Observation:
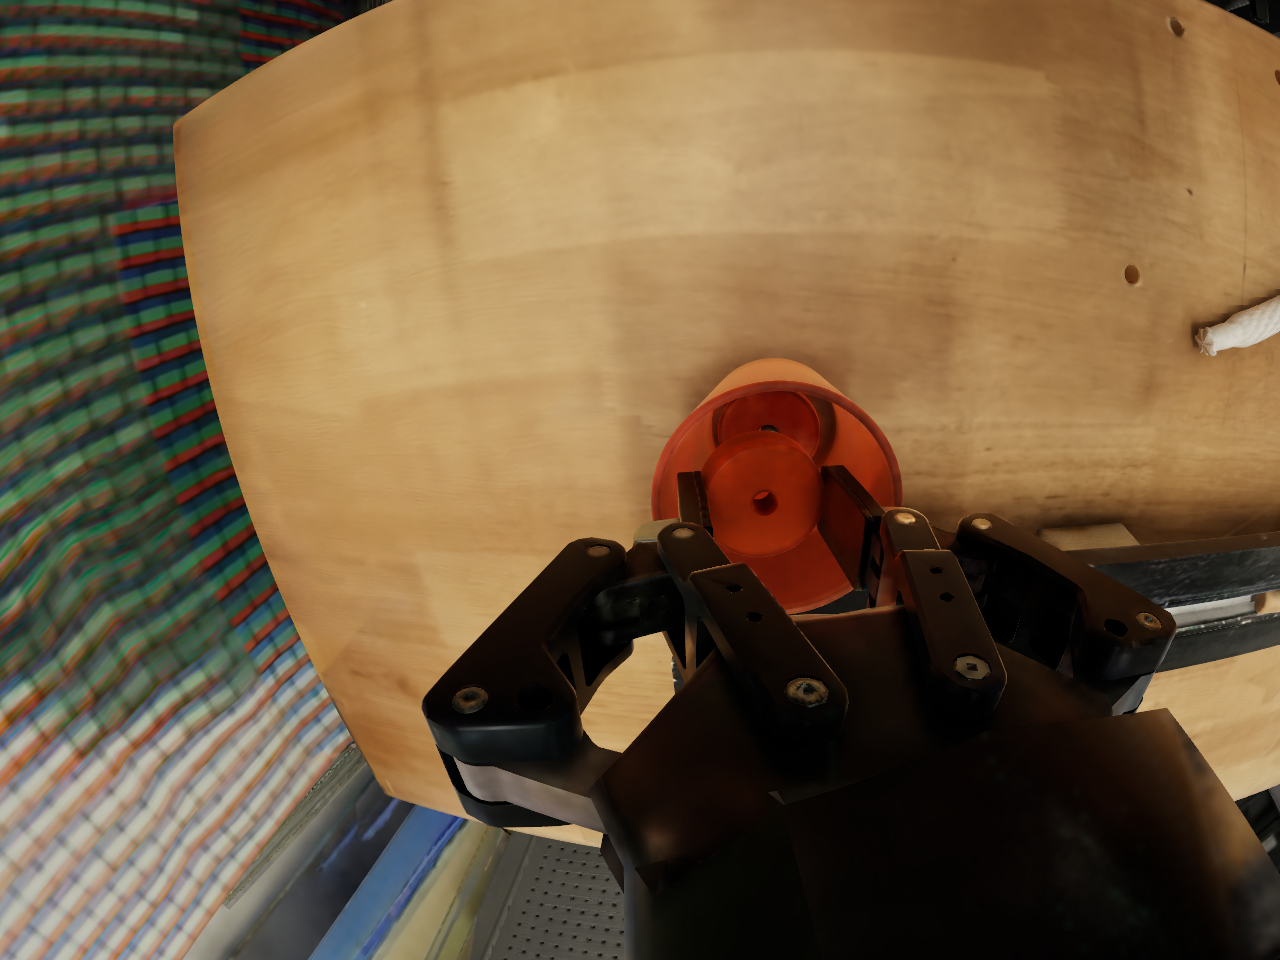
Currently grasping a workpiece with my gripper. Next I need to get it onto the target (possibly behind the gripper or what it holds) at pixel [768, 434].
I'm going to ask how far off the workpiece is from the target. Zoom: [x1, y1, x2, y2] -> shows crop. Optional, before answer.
[650, 320, 900, 570]
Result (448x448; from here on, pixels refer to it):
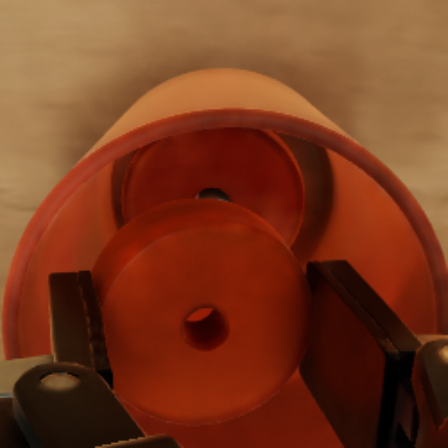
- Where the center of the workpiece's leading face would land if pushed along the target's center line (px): (197, 224)
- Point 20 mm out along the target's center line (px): (212, 242)
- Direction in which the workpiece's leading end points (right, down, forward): [0.00, -0.38, 0.93]
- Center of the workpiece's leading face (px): (193, 301)

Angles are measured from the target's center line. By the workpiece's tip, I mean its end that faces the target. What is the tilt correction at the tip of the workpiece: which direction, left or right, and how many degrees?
Right, 12.2°
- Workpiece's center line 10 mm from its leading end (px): (205, 326)

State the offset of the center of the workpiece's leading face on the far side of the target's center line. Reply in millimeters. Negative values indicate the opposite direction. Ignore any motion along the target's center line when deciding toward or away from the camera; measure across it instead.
4.3

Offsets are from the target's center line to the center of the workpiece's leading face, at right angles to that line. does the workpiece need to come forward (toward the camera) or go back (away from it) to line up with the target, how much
forward, 4.3 mm
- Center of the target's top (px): (213, 205)
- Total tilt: 12.4°
